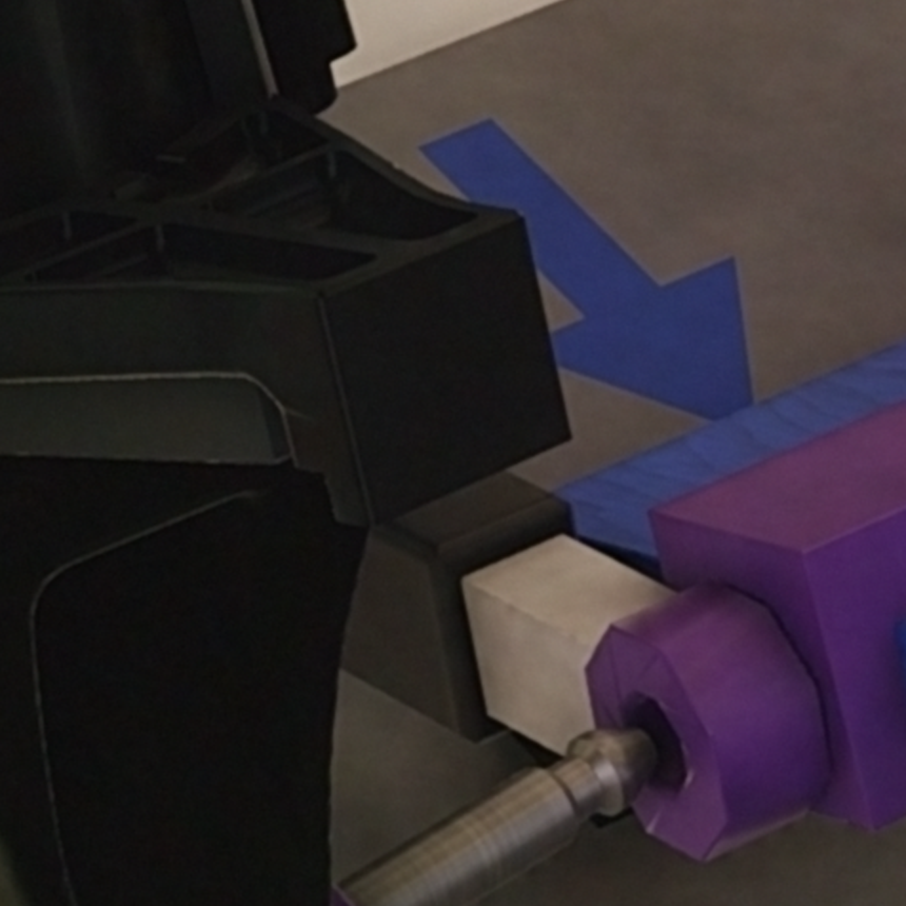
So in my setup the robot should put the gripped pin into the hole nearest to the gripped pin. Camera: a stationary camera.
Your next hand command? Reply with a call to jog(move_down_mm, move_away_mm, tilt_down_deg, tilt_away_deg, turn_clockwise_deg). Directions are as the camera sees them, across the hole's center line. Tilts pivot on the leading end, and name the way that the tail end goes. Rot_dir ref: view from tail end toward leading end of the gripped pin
jog(0.2, 0.0, -5, 4, 0)
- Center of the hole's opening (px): [654, 742]
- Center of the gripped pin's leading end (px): [644, 745]
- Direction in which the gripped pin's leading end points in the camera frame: [0.75, -0.42, 0.50]
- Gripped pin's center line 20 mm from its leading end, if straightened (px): [465, 832]
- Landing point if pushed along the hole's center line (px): [654, 741]
